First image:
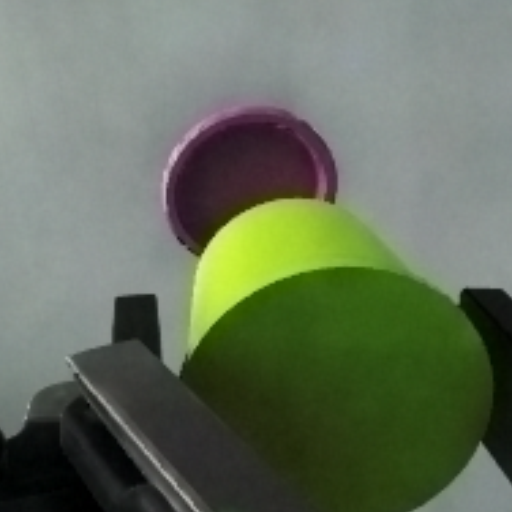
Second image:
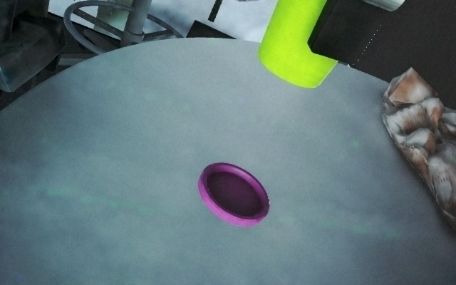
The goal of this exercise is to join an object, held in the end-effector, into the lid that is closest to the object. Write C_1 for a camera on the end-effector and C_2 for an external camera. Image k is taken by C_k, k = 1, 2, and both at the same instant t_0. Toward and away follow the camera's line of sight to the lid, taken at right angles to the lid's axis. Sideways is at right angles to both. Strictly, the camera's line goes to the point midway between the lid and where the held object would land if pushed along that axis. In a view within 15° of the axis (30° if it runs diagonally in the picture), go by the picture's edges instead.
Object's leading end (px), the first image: (290, 282)
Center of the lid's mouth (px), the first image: (249, 190)
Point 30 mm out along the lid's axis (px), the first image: (263, 227)
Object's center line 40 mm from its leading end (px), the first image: (337, 382)
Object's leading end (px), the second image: (288, 67)
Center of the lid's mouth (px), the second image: (235, 189)
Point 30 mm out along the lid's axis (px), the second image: (256, 155)
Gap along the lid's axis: 91 mm
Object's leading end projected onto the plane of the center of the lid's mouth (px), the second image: (220, 188)
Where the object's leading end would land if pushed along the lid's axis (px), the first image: (239, 154)
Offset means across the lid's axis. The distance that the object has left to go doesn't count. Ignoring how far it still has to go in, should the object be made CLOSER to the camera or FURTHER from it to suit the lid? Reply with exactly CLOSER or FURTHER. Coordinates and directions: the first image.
FURTHER
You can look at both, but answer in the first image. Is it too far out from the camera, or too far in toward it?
Too far in toward the camera, 12 mm.
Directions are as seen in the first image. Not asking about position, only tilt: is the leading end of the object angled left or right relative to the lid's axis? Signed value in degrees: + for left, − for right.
1
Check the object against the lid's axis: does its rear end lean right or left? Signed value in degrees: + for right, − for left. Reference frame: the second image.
-1
